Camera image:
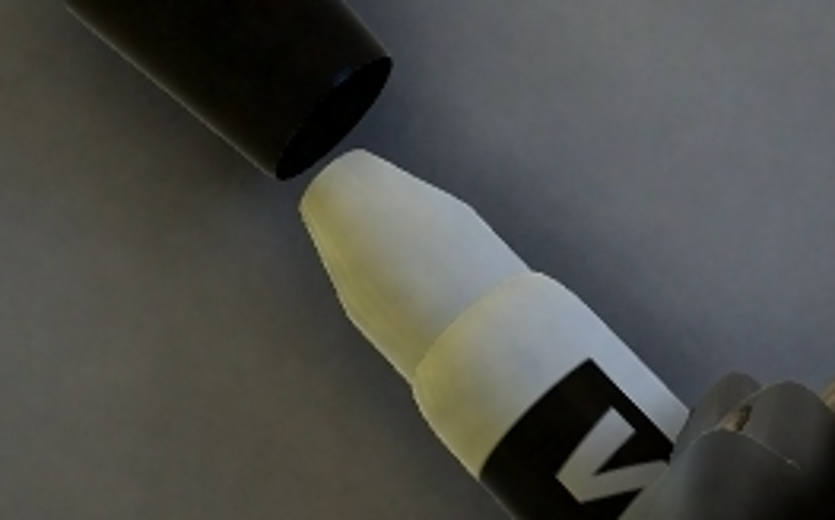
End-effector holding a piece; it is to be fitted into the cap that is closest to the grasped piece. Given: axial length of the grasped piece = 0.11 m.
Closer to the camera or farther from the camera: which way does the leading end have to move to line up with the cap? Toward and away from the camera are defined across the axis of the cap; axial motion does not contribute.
farther
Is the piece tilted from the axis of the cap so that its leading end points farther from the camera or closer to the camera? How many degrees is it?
farther, 10°
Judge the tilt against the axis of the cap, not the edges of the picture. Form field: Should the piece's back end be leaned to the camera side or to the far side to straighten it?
The back end should be leaned 10° to the far side.
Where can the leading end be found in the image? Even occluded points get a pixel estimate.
[335, 183]
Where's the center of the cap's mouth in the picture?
[331, 116]
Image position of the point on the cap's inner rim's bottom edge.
[274, 176]
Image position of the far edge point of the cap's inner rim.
[345, 131]
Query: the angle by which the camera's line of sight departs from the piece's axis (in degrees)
68°
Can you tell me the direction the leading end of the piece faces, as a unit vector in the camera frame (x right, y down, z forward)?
[-0.68, -0.73, 0.12]
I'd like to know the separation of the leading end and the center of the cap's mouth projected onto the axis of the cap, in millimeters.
5 mm
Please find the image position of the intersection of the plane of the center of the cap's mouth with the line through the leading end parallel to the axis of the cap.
[296, 145]
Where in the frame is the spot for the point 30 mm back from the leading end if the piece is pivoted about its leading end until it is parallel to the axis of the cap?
[578, 421]
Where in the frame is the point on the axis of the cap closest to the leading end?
[369, 154]
